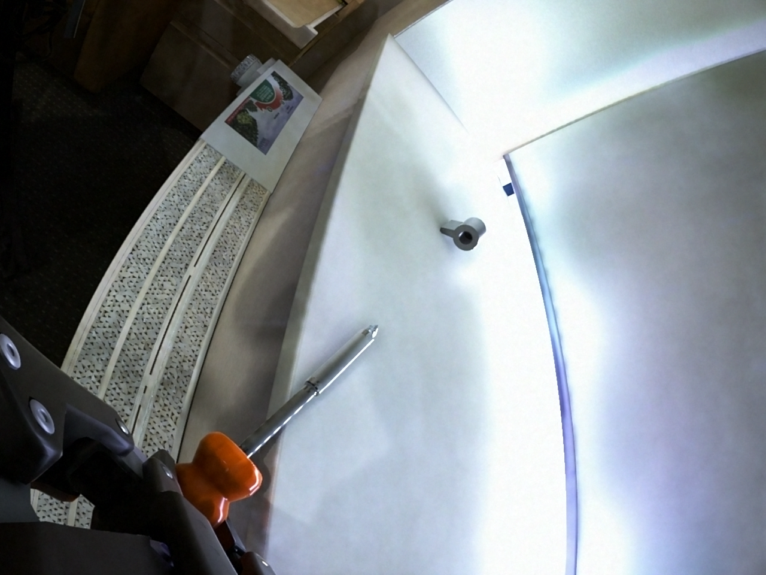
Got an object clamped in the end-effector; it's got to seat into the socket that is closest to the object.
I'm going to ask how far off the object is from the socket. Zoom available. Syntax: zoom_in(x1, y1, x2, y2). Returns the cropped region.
zoom_in(320, 220, 490, 390)
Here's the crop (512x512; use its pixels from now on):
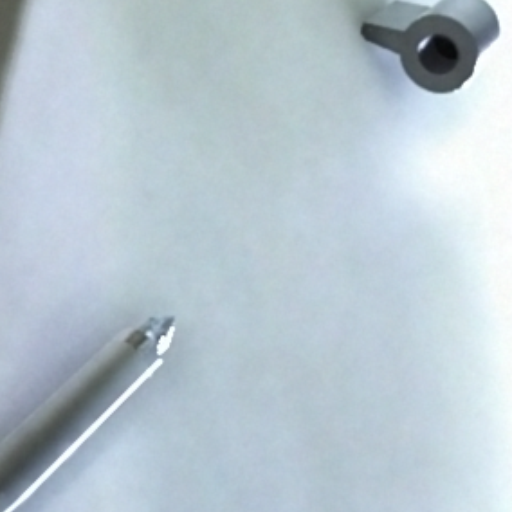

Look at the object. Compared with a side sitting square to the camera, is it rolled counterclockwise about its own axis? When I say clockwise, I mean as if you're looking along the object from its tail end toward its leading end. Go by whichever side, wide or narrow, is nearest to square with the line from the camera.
Yes

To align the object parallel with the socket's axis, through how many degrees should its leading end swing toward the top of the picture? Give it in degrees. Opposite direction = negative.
-5

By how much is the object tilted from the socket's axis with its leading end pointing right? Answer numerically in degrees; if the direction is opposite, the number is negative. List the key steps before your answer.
Leading end at (172, 317)
30 mm back along its center line: (79, 408)
If it were straight, that would be at (88, 398)
The difference has a component of 11.1 px left
At about 5.32 px/mm, that's 11.1 / 5.32 = 2.1 mm
Its tail end leans asin(2.1 / 30) = 4° that way, so its leading end points right
So: 4

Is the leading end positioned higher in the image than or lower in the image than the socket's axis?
Lower

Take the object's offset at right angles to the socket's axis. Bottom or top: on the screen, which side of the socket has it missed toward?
bottom
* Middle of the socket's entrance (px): (438, 54)
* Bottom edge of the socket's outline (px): (436, 74)
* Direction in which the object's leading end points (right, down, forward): [0.51, -0.44, 0.74]
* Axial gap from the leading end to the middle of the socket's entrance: 181.5 mm
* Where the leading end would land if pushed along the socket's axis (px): (424, 69)
